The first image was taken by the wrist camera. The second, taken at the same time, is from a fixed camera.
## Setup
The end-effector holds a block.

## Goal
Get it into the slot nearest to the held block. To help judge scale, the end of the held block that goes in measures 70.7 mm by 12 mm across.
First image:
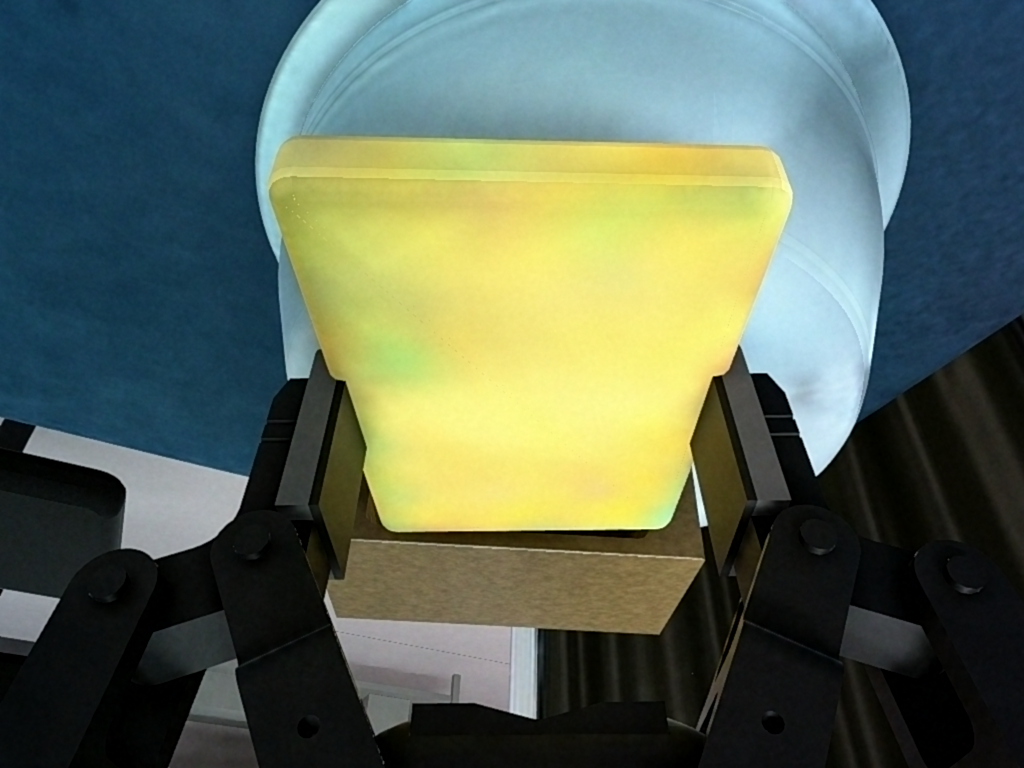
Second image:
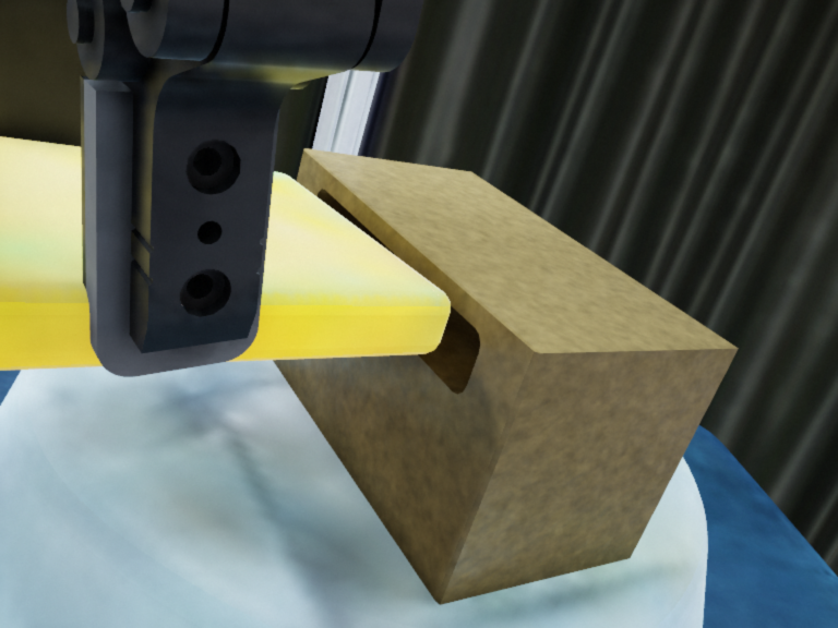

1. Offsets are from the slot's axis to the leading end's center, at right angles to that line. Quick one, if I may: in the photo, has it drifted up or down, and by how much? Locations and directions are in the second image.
Up, 5.1 mm
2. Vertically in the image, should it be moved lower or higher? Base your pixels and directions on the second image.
Lower
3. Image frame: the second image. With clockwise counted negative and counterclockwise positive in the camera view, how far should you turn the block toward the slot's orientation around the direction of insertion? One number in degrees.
-2°
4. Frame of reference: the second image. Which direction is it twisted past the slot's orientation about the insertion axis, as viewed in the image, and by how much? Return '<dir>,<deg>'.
counterclockwise,2
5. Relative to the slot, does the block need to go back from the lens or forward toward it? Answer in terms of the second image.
Forward toward the lens, 1.9 mm.
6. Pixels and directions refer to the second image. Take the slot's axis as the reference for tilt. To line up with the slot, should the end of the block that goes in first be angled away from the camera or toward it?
toward
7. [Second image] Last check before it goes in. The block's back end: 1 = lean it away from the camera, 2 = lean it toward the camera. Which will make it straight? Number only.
1
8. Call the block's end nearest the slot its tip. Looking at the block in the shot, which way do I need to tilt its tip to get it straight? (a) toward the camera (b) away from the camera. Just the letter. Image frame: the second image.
a
